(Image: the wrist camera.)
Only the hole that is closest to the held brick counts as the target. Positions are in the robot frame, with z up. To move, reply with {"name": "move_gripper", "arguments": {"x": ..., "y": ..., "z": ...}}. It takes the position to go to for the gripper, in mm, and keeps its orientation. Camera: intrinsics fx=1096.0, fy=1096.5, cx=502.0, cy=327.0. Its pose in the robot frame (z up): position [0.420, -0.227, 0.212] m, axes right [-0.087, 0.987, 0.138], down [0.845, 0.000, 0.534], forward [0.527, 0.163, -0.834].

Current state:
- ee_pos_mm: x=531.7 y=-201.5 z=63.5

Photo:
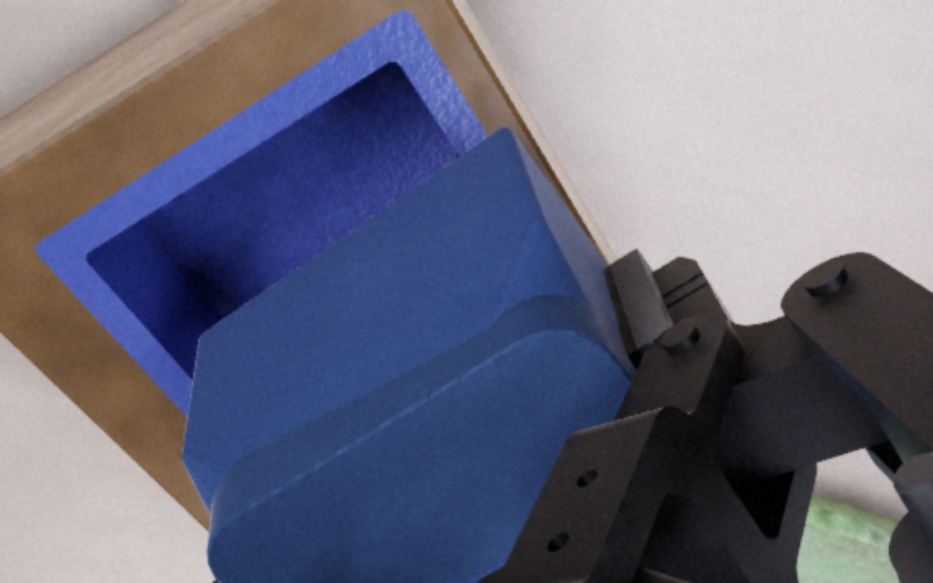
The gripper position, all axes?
x=531.7 y=-201.5 z=63.5
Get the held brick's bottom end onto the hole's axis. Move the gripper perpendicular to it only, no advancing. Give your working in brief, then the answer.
Now at x=531.7 y=-201.5 z=63.5
Move by x=-3.8 y=-19.5 z=0.0
x: 531.7 - 3.8 = 527.9
y: -201.5 - 19.5 = -221.0
z: 63.5 + 0.0 = 63.5
Final answer: {"name": "move_gripper", "arguments": {"x": 527.9, "y": -221.0, "z": 63.5}}
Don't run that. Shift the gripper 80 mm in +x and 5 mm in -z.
{"name": "move_gripper", "arguments": {"x": 611.7, "y": -201.5, "z": 58.5}}
